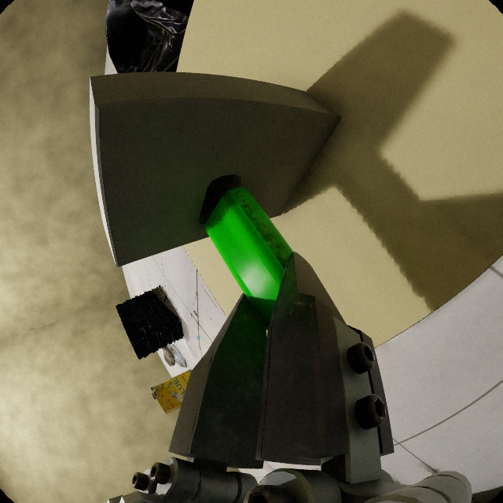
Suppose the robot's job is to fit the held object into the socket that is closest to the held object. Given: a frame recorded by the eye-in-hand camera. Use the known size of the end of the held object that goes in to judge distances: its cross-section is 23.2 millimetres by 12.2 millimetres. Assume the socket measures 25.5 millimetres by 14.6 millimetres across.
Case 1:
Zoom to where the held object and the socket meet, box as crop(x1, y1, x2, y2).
crop(170, 130, 340, 300)
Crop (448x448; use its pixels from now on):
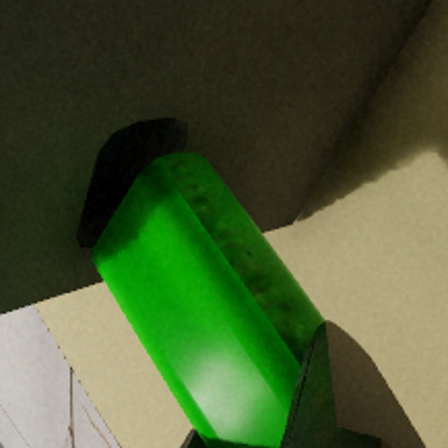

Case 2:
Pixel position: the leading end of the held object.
(146, 209)

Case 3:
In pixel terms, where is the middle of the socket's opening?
(130, 187)

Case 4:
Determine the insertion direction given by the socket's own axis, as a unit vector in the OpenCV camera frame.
[-0.54, -0.78, 0.33]

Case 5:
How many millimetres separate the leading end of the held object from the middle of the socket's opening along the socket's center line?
3.3 mm

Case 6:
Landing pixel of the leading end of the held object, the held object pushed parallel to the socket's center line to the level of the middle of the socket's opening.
(135, 194)

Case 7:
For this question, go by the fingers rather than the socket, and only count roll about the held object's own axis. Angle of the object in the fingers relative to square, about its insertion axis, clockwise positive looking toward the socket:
-11°

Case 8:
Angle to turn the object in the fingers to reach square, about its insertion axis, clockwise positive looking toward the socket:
+11°

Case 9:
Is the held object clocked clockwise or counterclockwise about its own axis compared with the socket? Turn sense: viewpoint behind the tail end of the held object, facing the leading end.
clockwise

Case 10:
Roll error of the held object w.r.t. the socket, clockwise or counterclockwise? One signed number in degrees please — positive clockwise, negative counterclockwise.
13

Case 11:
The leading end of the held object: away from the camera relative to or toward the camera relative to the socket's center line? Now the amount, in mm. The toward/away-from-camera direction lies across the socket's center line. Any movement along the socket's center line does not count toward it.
away, 2.2 mm

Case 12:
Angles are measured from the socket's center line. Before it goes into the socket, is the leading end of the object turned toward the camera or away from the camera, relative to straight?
toward

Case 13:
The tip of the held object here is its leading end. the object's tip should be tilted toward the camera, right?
no
